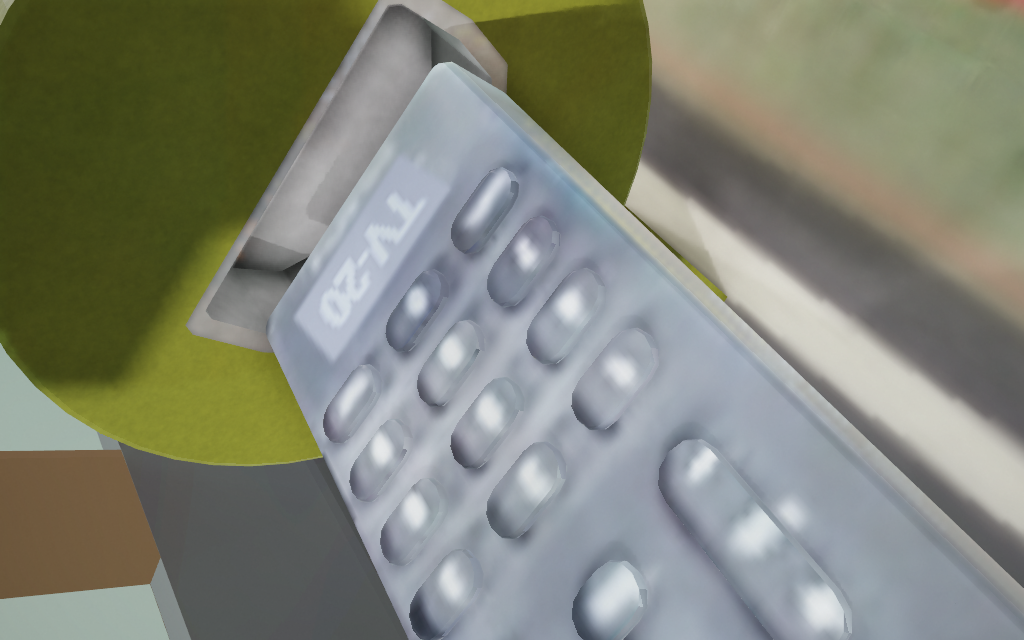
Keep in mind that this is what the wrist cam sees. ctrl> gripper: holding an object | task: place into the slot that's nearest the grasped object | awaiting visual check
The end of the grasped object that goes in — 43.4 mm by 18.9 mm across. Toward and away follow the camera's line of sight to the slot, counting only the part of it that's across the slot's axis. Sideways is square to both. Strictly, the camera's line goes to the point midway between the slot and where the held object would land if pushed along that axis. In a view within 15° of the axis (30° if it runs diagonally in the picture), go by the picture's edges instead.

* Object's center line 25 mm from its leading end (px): [484, 337]
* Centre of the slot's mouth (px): [363, 195]
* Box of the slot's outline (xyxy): [208, 7, 490, 336]
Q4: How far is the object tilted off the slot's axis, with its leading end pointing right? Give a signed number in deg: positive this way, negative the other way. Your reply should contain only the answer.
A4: 4
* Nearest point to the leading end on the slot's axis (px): [386, 221]
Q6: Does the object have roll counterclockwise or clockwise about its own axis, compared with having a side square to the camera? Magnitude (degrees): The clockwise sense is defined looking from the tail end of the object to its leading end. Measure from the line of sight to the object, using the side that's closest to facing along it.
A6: 26° counterclockwise
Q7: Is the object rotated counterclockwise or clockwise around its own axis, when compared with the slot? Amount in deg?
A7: 0°
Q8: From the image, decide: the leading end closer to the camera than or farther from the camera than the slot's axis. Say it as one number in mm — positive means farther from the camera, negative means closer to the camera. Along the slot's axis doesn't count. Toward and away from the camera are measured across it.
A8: 2.0
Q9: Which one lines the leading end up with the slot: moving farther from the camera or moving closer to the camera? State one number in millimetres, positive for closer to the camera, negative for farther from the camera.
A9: 2.0
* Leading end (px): [403, 222]
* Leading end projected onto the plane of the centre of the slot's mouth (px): [380, 196]
